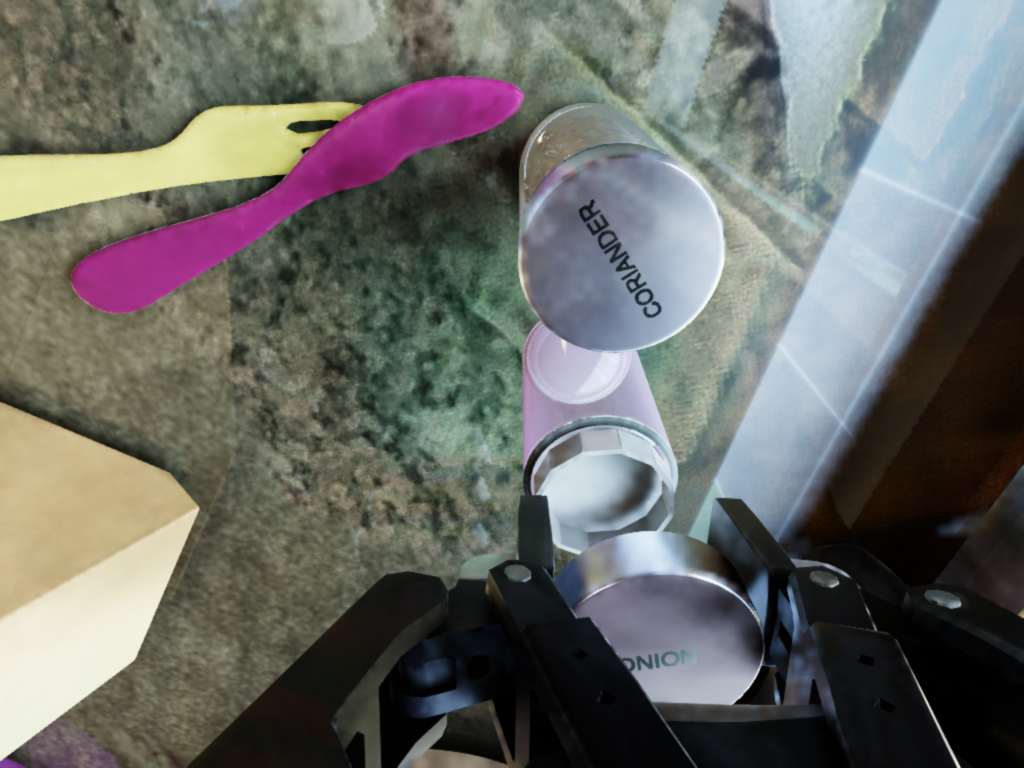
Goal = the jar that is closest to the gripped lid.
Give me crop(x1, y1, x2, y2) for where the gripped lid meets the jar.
crop(360, 358, 770, 768)
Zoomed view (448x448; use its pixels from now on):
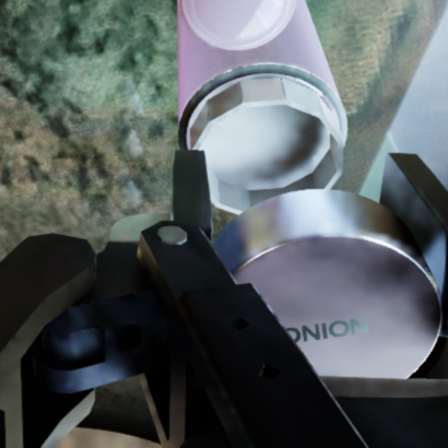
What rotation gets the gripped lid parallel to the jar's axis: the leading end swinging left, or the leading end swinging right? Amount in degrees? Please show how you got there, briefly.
Leading end at (310, 278)
10 mm back along its center line: (320, 318)
If it were straight, that would be at (319, 321)
The difference has a component of 1.8 px right
At about 5.47 px/mm, that's 1.8 / 5.47 = 0.3 mm
Its back end leans asin(0.3 / 10) = 2° that way, so its leading end points left
Final answer: 2° right
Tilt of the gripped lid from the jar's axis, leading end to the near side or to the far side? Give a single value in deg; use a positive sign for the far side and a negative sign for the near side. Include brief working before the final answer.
If it were straight, the gripped lid would be seen about 50° from end-on
It's seen about 45° from end-on
Its back end leans 50 - 45 = 5° to the near side, so its leading end points to the far side
Final answer: 5
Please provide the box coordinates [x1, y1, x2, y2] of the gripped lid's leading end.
[201, 188, 421, 357]
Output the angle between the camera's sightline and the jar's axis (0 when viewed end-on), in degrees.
41
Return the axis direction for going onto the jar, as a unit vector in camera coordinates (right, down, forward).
[0.01, -0.49, 0.87]
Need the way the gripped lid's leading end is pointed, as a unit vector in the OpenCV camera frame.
[0.00, -0.41, 0.91]
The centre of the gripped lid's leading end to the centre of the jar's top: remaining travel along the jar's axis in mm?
36.2 mm
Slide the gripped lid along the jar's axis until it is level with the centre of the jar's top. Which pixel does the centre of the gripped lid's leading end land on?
(285, 158)
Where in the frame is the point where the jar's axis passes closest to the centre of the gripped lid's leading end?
(288, 282)
